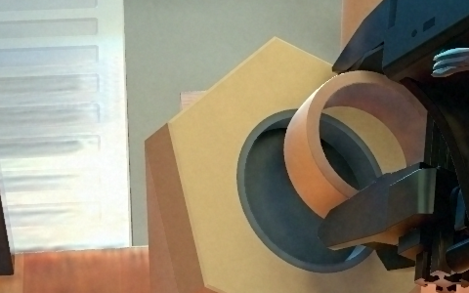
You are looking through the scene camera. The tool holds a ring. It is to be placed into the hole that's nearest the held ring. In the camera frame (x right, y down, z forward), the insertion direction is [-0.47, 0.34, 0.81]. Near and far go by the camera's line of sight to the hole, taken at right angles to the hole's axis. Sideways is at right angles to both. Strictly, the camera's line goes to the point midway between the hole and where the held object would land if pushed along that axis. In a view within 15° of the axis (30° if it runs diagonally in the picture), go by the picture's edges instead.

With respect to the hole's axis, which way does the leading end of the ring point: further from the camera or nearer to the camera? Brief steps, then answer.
If it were straight, the ring would be seen about 36° from end-on
It's seen about 35° from end-on
Its rear end leans 36 - 35 = 1° nearer to the camera, so its leading end points further from the camera
So: further

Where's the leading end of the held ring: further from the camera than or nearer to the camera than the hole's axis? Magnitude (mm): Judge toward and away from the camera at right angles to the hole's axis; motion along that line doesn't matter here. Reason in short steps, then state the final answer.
Leading end at (352, 161), hole at (313, 189)
Gap along the axis ≈ 9.5 mm
Pushed straight in, it lands at (334, 173)
Its miss has a component of 26.6 px further from the camera
Scale that way ≈ 3.03 px/mm
Offset = 26.6 / 3.03 = 8.8 mm
So: further, 8.8 mm

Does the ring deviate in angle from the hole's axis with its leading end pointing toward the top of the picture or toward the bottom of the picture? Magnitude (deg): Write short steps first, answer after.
Leading end at (352, 161)
10 mm back along its center line: (368, 147)
If it were straight, that would be at (370, 149)
The difference has a component of 3.6 px toward the top of the picture
At about 3.8 px/mm, that's 3.6 / 3.8 = 0.9 mm
Its rear end leans asin(0.9 / 10) = 5° that way, so its leading end points toward the bottom of the picture
So: down, 5°
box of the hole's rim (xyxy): [244, 116, 381, 264]
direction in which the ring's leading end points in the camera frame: [-0.40, 0.41, 0.82]
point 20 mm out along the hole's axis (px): (350, 166)
